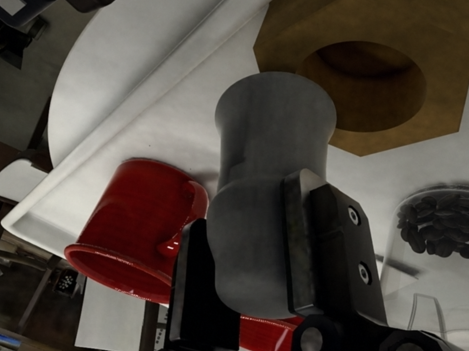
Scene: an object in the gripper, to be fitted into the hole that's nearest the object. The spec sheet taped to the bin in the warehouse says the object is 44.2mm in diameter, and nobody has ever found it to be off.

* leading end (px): (274, 118)
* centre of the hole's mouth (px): (356, 91)
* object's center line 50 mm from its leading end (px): (269, 235)
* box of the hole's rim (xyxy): [293, 40, 427, 132]
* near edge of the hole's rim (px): (374, 42)
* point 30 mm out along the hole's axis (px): (344, 157)
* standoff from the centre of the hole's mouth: 14.7 mm
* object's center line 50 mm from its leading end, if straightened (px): (237, 239)
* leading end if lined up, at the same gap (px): (351, 122)
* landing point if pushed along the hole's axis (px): (283, 89)

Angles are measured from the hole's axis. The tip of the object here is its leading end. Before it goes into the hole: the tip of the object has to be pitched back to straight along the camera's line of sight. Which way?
Toward the lens

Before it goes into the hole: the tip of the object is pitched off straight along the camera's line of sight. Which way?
Away from the lens

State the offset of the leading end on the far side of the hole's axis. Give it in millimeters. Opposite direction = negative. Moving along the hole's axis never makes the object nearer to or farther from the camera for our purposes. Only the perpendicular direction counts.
7.2

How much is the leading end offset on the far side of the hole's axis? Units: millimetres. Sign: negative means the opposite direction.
7.2
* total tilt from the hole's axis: 13°
